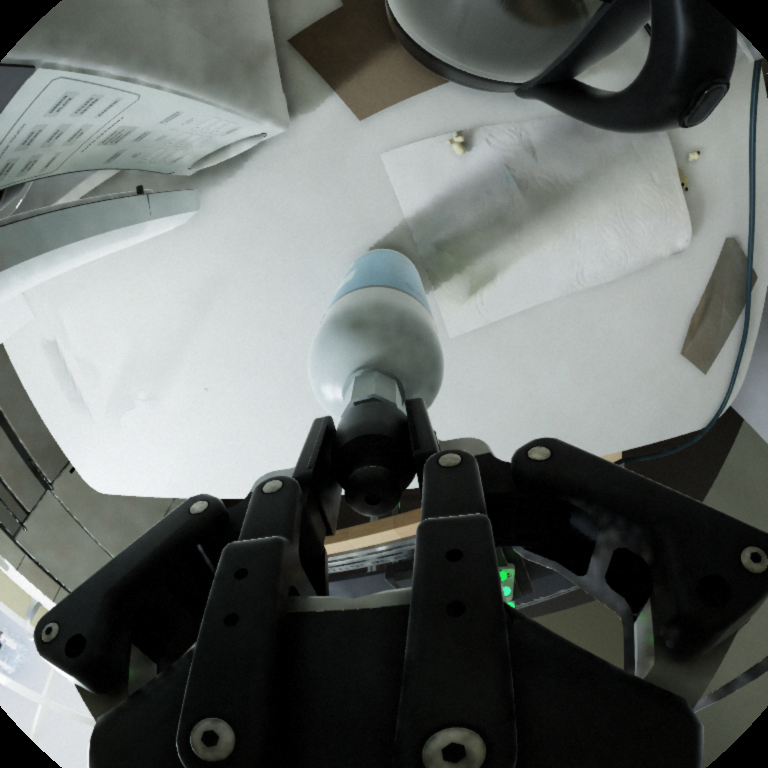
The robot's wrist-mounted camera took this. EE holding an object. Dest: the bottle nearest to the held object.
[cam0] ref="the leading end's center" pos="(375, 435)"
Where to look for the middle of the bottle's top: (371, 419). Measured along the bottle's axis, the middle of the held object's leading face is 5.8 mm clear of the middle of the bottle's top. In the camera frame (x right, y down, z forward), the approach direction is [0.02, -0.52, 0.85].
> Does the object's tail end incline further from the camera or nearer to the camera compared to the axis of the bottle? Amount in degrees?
nearer, 12 degrees
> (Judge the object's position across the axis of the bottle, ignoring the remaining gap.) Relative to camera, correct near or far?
Near
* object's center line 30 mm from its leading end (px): (373, 484)
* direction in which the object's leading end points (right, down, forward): [-0.01, -0.32, 0.95]
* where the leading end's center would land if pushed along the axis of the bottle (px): (375, 425)
